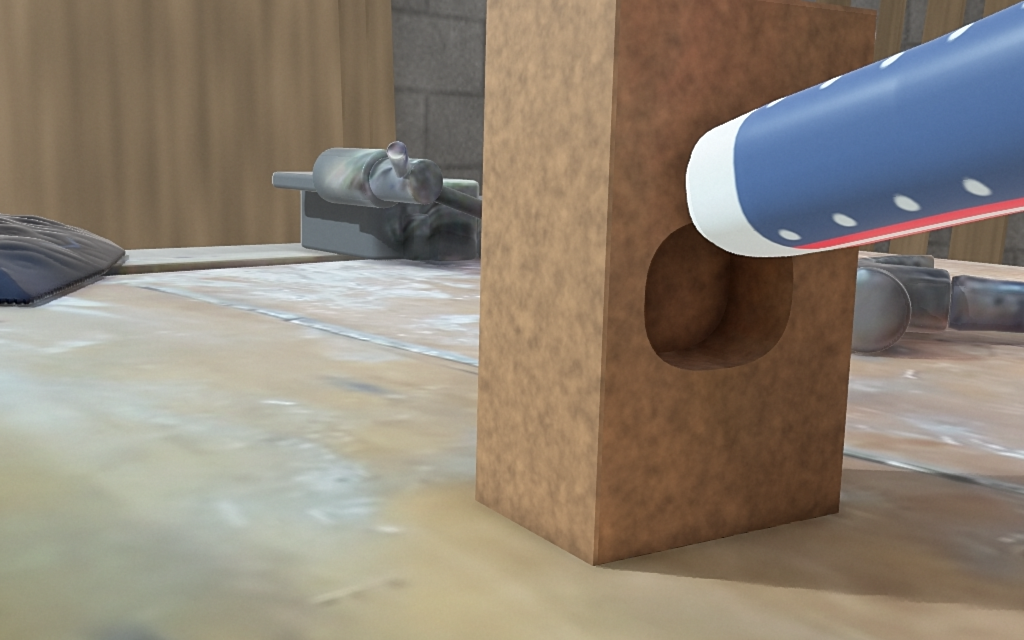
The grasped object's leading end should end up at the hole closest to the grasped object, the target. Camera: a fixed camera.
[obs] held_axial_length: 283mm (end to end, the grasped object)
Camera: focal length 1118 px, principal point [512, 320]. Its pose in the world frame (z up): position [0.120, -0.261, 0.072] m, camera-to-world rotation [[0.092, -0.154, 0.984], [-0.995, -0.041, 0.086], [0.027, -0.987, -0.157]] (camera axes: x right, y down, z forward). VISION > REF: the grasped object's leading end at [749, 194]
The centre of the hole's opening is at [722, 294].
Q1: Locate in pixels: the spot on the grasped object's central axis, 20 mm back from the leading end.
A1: [830, 170]
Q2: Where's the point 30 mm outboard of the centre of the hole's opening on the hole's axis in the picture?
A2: [855, 319]
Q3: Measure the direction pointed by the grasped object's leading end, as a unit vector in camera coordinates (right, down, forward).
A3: [-0.41, 0.08, 0.91]
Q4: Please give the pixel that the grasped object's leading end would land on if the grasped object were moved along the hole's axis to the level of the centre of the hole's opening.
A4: [709, 191]
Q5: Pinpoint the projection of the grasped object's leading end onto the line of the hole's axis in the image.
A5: [761, 302]
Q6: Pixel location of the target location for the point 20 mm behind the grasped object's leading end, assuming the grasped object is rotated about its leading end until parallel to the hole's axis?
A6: [843, 202]
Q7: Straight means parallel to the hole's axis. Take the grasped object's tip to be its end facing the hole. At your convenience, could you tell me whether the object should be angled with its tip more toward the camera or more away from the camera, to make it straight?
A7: Toward
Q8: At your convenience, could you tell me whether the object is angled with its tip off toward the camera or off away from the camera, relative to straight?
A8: Away
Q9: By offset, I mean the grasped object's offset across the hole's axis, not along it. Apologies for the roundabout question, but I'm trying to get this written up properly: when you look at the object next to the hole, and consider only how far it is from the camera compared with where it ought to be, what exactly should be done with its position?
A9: Move it farther from the camera
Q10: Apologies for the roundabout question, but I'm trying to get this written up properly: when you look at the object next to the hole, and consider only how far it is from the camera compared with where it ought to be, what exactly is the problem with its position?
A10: It's too close to the camera
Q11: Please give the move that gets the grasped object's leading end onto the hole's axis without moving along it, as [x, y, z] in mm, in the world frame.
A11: [2.6, -3.5, -18.1]
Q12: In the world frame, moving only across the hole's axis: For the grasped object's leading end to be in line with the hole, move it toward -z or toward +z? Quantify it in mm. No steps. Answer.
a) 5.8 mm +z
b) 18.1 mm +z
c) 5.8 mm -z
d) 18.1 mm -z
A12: d
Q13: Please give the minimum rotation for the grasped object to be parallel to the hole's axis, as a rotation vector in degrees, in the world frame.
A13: [8, -11, 7]
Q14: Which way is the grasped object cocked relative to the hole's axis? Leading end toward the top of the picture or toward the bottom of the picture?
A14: down
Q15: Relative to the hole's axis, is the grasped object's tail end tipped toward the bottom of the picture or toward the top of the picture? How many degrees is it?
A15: 12° up
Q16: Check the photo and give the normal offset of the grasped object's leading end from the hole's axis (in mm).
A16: 18.7
